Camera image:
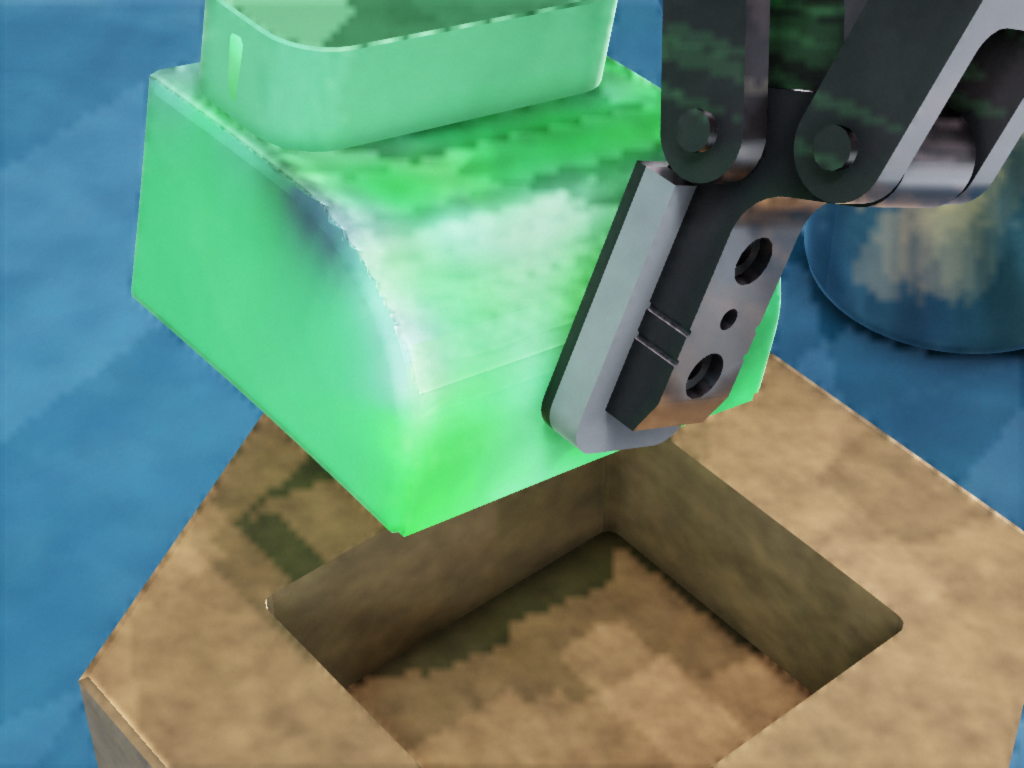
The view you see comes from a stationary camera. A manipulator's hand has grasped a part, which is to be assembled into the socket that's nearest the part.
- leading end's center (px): (447, 347)
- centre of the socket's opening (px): (583, 613)
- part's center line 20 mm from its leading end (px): (468, 225)
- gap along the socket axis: 30.4 mm
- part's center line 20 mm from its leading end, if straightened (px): (444, 235)
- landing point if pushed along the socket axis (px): (452, 500)
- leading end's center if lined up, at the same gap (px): (587, 459)
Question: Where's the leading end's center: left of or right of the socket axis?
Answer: left
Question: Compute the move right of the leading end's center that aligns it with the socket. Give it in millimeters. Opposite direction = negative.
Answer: 19.2
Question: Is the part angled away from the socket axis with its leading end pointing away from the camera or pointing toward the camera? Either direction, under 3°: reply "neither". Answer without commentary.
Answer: toward
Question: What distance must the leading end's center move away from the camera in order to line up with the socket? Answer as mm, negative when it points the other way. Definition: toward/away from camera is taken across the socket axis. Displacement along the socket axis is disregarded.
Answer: -22.9
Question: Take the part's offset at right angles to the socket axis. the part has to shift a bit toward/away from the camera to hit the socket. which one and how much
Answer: toward, 22.9 mm
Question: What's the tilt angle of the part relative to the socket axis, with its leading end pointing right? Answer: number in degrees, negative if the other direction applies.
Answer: -9.3
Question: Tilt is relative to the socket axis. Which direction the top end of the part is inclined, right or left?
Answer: It is inclined to the right.
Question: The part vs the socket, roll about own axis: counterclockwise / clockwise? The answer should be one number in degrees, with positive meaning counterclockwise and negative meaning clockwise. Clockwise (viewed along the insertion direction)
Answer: 0.3
